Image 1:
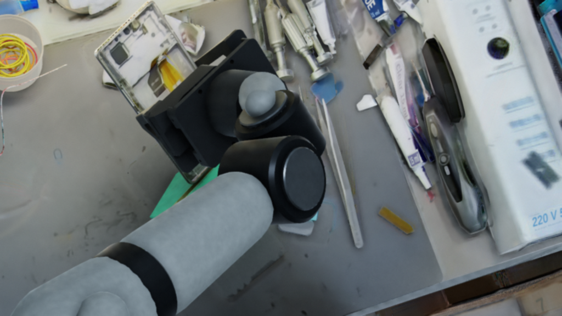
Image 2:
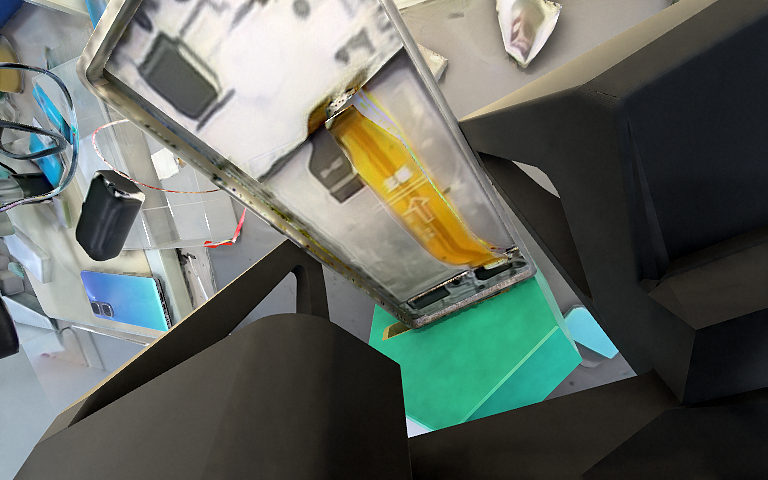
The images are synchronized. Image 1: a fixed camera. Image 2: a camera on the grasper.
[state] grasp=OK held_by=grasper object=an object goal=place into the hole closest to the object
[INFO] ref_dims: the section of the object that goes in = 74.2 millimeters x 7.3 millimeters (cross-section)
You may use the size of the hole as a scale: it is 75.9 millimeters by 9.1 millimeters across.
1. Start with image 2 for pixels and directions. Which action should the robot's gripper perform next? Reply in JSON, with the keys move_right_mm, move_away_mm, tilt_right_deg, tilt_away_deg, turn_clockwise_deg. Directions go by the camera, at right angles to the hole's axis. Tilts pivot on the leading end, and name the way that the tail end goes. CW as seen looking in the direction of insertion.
{"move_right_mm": -16.9, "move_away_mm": 13.4, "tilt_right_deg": 1, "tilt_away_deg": 9, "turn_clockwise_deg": 5}
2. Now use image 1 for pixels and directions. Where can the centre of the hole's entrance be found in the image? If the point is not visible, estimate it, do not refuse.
[201, 177]
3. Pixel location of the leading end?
[216, 160]
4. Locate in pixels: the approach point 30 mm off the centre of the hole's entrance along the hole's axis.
[181, 155]
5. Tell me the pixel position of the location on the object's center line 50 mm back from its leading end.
[188, 120]
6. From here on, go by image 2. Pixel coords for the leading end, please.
[469, 301]
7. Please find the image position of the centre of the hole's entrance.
[438, 311]
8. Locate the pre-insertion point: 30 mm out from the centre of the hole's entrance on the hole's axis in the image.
[407, 280]
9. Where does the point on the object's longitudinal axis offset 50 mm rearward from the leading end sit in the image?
[420, 247]
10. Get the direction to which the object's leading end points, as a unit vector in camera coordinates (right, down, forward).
[0.60, 0.59, 0.54]
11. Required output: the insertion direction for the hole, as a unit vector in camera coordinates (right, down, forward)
[0.63, 0.66, 0.40]
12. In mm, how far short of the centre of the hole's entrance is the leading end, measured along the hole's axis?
2.8 mm
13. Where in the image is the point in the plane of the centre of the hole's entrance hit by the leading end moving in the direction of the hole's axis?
[472, 304]
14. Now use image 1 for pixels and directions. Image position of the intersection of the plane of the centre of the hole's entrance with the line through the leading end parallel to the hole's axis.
[218, 162]
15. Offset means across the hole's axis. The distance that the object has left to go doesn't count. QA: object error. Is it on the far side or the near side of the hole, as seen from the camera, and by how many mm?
Far side, 1.7 mm
